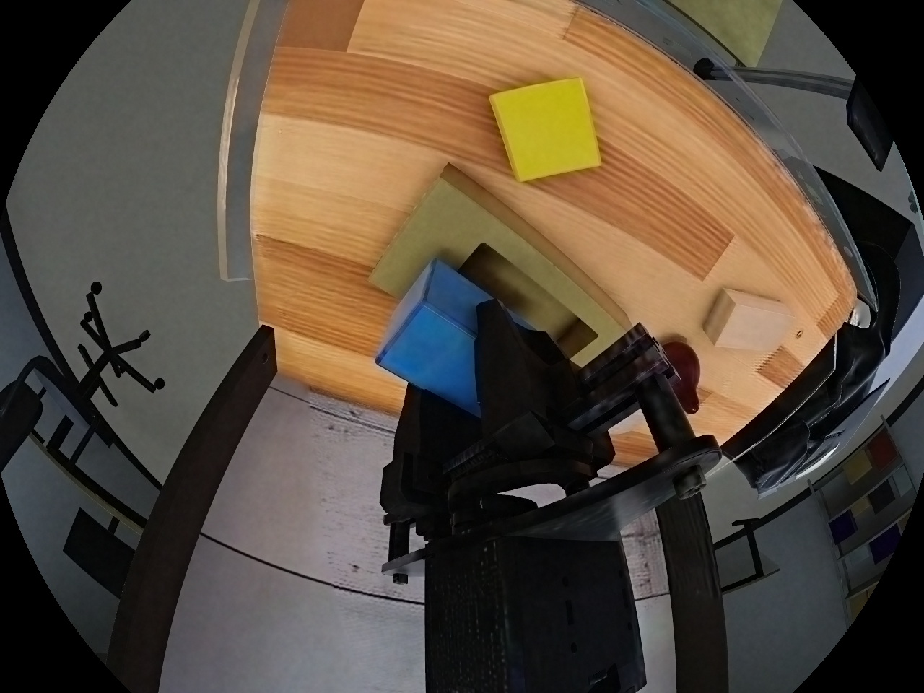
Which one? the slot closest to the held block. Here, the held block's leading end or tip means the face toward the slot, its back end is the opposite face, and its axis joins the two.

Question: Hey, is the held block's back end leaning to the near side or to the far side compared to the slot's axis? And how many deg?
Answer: 2° to the near side
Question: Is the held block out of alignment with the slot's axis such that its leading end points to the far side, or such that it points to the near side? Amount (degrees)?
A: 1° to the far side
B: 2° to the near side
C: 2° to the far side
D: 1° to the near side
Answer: C
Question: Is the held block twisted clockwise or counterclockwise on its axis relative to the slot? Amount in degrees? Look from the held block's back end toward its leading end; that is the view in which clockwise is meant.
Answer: 0°
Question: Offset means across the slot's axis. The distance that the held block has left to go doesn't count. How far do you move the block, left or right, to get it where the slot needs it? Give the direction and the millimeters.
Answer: 16 mm right
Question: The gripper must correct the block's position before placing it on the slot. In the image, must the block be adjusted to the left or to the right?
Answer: To the right
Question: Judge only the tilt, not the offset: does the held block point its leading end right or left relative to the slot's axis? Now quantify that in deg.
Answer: 1° left
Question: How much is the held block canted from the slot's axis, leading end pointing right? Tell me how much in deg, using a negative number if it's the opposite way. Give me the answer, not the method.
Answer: -1
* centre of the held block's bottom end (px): [480, 329]
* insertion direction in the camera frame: [0.07, -0.66, 0.75]
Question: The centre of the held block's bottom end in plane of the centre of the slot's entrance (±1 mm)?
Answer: no
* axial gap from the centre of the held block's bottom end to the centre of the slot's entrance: 8 mm
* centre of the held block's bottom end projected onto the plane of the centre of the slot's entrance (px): [480, 316]
